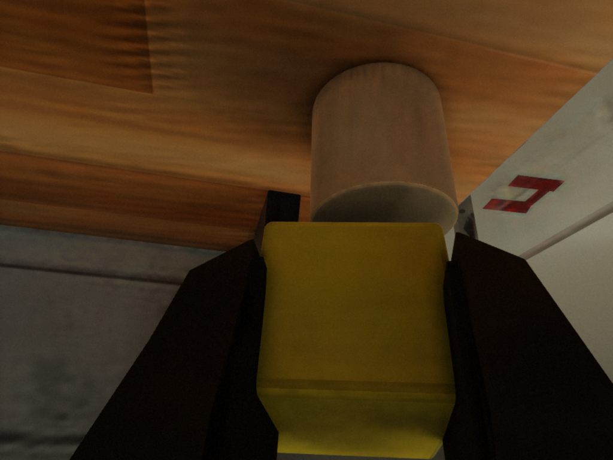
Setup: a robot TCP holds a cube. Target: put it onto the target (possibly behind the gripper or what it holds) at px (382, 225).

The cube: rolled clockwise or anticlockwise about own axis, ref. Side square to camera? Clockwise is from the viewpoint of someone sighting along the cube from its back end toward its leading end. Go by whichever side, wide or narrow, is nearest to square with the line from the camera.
clockwise

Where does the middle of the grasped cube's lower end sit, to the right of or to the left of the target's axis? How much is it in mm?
left, 6.6 mm

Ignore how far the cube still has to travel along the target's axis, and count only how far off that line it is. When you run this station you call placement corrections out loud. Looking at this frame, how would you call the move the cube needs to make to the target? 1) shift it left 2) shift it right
2

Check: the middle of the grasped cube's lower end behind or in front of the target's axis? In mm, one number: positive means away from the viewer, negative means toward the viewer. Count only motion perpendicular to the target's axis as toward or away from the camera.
0.2

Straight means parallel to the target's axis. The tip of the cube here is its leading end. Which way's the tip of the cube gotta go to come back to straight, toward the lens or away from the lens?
Toward

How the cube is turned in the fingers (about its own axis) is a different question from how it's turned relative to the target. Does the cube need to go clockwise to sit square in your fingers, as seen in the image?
No

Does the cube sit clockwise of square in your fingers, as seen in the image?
Yes
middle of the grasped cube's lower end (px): [350, 271]
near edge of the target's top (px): [383, 183]
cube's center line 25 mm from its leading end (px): [352, 405]
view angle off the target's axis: 61°
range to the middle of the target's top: 8.8 cm
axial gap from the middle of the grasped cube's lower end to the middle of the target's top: 9.4 mm
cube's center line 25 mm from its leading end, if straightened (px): [353, 413]
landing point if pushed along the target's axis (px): [348, 227]
